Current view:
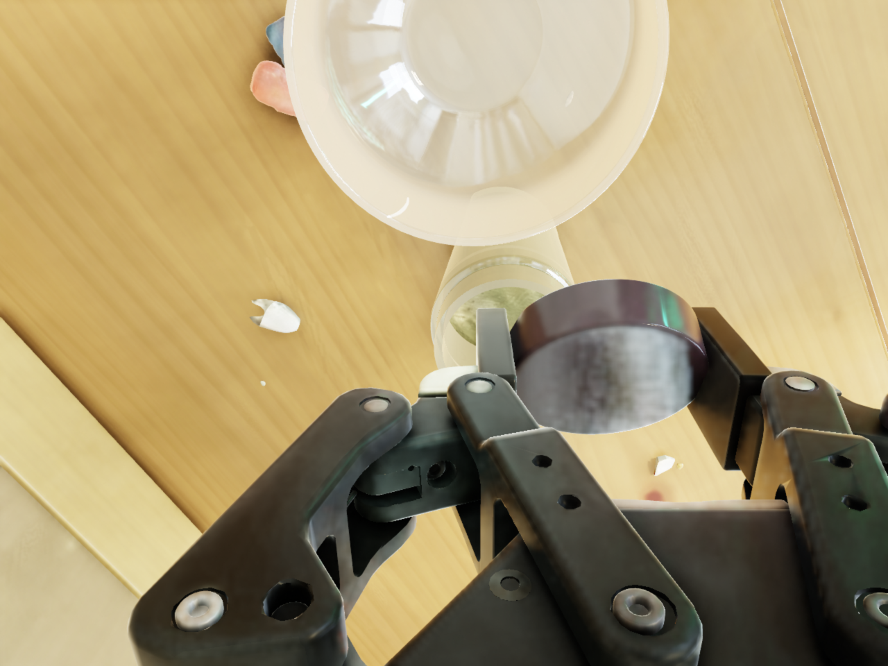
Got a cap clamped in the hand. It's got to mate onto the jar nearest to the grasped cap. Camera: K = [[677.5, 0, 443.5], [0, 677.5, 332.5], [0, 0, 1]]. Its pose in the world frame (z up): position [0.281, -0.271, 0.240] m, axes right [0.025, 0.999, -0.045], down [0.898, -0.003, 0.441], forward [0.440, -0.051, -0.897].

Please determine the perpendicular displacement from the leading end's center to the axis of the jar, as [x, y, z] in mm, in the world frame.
[7.9, -20.1, 0.0]
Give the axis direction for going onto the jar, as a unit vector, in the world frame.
[0.00, 0.00, -1.00]
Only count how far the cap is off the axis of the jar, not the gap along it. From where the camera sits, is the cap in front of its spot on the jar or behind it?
in front
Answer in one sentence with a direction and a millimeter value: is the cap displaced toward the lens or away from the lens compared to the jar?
It is displaced 3 mm toward the lens.
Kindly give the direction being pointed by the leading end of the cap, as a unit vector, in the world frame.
[-0.43, -0.01, -0.90]
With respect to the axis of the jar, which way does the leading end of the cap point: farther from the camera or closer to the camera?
Closer
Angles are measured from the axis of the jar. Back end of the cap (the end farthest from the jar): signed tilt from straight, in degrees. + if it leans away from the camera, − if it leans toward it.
25.2°
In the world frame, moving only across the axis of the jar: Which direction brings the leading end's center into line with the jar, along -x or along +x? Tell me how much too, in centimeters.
+x, 0.8 cm
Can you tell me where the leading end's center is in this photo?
[598, 342]
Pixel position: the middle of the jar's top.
[509, 349]
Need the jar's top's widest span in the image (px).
151 px
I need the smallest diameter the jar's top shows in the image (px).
131 px
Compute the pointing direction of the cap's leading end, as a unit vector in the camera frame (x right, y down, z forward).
[0.02, -0.79, 0.62]
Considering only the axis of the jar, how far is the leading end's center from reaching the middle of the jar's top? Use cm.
1.2 cm
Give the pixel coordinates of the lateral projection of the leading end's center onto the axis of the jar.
[511, 372]
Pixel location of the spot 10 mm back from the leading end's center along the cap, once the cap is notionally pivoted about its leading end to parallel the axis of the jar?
[606, 363]
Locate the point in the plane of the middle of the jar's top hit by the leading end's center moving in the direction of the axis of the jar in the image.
[591, 320]
